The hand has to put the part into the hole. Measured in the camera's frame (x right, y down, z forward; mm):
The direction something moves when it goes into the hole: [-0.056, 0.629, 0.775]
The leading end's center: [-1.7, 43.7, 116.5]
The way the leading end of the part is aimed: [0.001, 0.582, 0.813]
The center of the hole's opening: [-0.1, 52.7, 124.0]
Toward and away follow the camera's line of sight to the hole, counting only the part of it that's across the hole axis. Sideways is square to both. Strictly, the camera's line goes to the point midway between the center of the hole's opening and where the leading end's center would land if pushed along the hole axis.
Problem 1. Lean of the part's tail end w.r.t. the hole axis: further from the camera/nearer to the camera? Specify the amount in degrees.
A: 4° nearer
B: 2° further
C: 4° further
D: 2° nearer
A
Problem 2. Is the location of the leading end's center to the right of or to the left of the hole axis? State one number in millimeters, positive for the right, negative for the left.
-3
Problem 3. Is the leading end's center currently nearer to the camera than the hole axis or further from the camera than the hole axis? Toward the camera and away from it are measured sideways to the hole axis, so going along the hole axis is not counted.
Further
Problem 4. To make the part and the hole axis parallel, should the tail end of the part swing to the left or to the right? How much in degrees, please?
3° right
